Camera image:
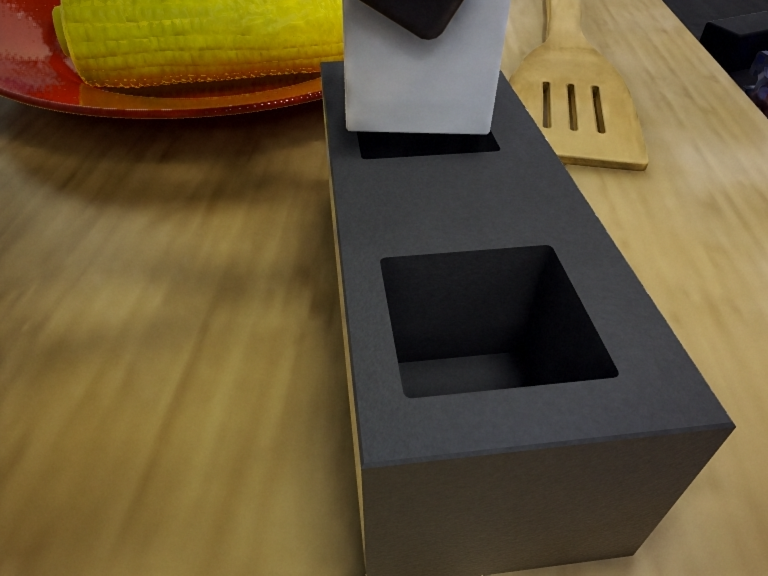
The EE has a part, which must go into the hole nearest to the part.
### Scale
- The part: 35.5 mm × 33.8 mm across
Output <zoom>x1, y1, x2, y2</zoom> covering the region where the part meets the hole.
<zoom>260, 0, 530, 270</zoom>
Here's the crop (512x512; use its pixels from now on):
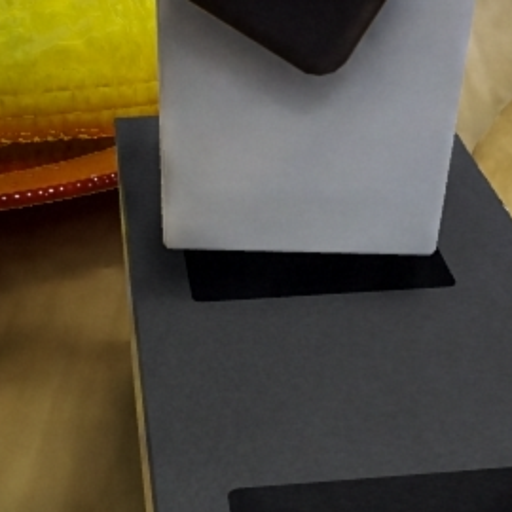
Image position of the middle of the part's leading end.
[296, 195]
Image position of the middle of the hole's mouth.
[305, 232]
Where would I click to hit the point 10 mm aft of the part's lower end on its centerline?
[300, 125]
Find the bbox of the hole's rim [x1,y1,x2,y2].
[171, 174, 458, 302]
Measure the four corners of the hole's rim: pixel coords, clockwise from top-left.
[171, 186], [399, 174], [458, 286], [192, 302]
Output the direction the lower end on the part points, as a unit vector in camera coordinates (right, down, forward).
[-0.02, 0.72, 0.69]
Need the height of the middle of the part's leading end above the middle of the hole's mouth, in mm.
6 mm
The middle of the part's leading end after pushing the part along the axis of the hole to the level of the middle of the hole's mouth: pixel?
[294, 235]
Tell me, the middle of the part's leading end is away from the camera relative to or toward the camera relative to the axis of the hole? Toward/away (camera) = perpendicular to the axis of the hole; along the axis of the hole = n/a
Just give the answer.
Toward
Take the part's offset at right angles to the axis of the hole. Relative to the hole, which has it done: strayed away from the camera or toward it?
toward
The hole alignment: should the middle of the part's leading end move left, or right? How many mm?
Right, 2 mm
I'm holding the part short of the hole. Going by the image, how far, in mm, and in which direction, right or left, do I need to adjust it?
2 mm, right
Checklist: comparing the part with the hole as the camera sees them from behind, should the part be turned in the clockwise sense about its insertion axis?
No
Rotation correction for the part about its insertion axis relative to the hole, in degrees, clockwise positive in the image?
-8.1
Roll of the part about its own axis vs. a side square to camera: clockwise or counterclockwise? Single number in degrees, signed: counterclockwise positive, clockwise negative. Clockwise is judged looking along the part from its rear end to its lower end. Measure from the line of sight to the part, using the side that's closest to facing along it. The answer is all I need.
2.8
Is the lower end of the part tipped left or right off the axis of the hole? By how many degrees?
Left, 0.7°
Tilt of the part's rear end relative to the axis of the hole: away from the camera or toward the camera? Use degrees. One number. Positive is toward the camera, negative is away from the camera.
-0.4
